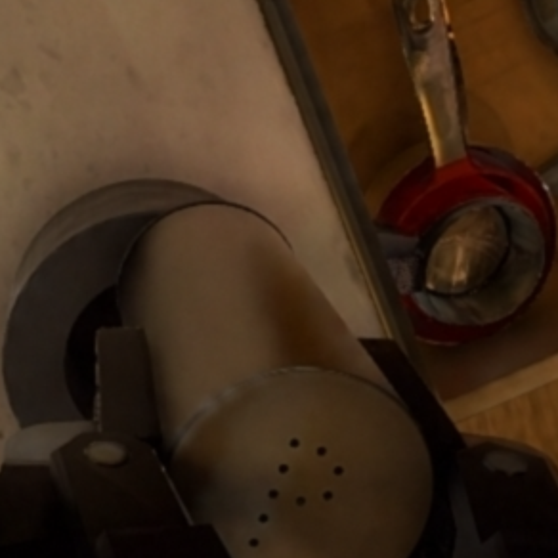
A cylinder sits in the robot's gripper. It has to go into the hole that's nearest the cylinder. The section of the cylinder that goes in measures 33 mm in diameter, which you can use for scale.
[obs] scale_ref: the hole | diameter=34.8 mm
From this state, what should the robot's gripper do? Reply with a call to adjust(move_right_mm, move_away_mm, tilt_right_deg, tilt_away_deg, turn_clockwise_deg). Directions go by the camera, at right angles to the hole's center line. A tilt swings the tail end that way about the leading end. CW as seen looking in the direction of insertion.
adjust(-12.3, 11.6, -1, 0, 0)
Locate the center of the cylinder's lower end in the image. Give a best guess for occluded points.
x=208, y=291
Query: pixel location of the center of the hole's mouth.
x=157, y=364
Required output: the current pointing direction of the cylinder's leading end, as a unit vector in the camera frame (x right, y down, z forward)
[-0.06, -0.39, 0.92]
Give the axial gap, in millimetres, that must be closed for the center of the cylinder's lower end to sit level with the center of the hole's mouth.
2.4 mm
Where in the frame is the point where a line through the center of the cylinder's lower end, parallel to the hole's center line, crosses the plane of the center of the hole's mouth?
x=206, y=287
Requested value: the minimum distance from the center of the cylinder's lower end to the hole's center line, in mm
16.9 mm
